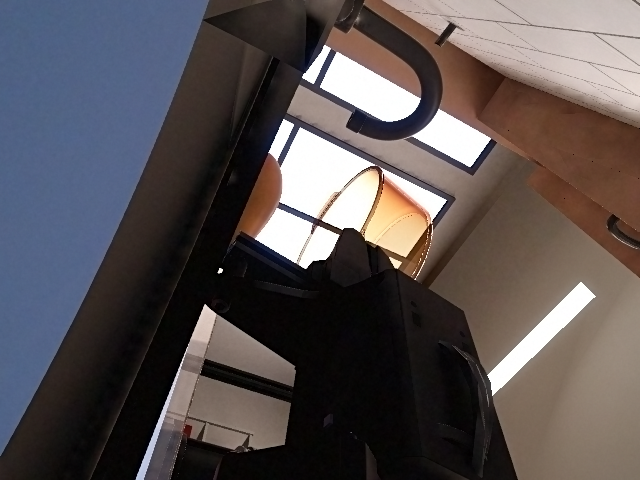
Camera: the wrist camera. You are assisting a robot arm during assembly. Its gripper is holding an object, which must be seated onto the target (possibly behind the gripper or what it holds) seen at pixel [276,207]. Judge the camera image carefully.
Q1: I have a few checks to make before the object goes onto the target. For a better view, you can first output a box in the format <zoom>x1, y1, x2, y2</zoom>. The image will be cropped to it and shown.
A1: <zoom>170, 150, 400, 380</zoom>
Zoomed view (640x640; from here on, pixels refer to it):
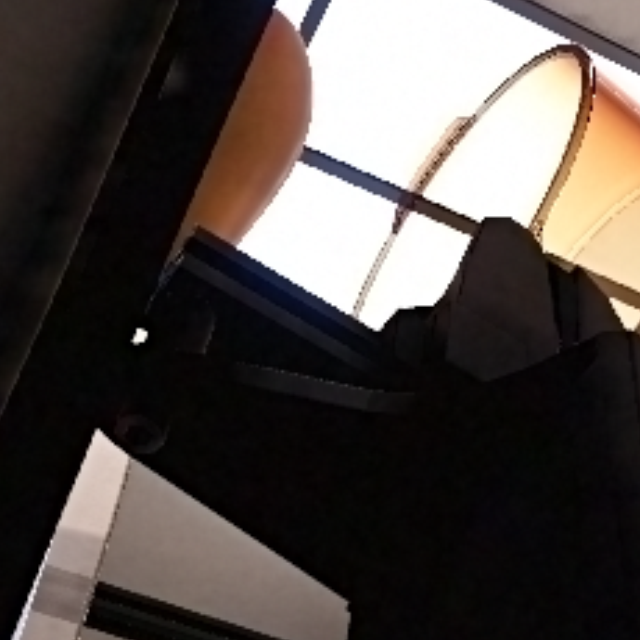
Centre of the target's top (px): (295,159)
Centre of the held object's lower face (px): (450,226)
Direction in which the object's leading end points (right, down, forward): [-0.82, -0.51, -0.25]
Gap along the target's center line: 34 mm
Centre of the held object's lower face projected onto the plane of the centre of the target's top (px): (288,155)

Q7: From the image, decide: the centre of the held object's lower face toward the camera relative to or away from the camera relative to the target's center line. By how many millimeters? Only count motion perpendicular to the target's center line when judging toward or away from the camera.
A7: Can't tell exactly from this view: probably between 7 mm away and 23 mm away. A closer look or another angle would help.

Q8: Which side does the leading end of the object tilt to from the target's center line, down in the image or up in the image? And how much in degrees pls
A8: Up, 9 deg
